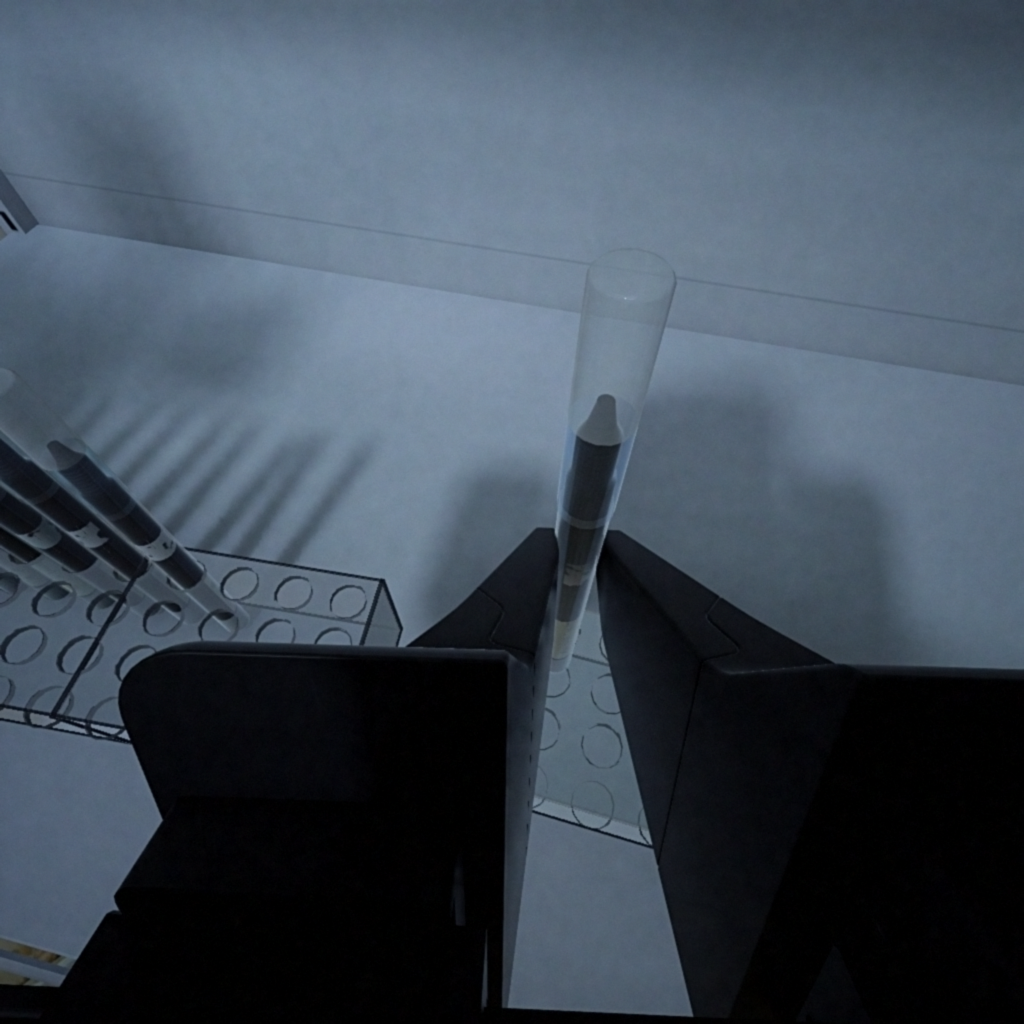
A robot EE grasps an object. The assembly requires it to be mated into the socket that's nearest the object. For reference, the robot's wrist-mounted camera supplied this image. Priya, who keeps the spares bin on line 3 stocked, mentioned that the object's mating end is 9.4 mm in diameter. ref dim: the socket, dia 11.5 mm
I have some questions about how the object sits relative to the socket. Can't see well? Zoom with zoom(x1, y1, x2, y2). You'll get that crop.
zoom(490, 610, 600, 720)
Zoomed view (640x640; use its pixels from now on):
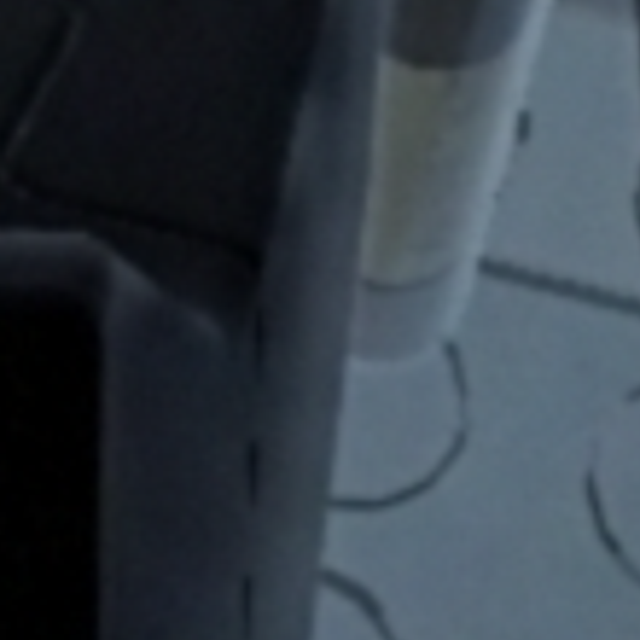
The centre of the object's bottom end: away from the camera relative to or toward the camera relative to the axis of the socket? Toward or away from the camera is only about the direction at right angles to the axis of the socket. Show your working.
Bottom at (377, 285), socket at (356, 389)
Gap along the axis ≈ 2.6 mm
Pushed straight in, it lands at (373, 300)
Its miss has a component of 90.5 px away from the camera
Scale that way ≈ 18.33 px/mm
Offset = 90.5 / 18.33 = 4.9 mm
So: away
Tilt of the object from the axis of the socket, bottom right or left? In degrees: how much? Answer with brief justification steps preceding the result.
Bottom at (377, 285)
30 mm back along its center line: (419, 75)
If it were straight, that would be at (433, 78)
The difference has a component of 14.6 px left
At about 22.23 px/mm, that's 14.6 / 22.23 = 0.7 mm
Its back end leans asin(0.7 / 30) = 1° that way, so its bottom points right
So: right, 1°
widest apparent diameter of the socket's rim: 224 px
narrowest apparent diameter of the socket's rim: 212 px
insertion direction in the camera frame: [-0.02, 0.54, 0.84]
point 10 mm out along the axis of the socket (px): (371, 333)
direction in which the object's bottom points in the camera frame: [0.00, 0.55, 0.84]
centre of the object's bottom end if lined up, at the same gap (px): (360, 375)
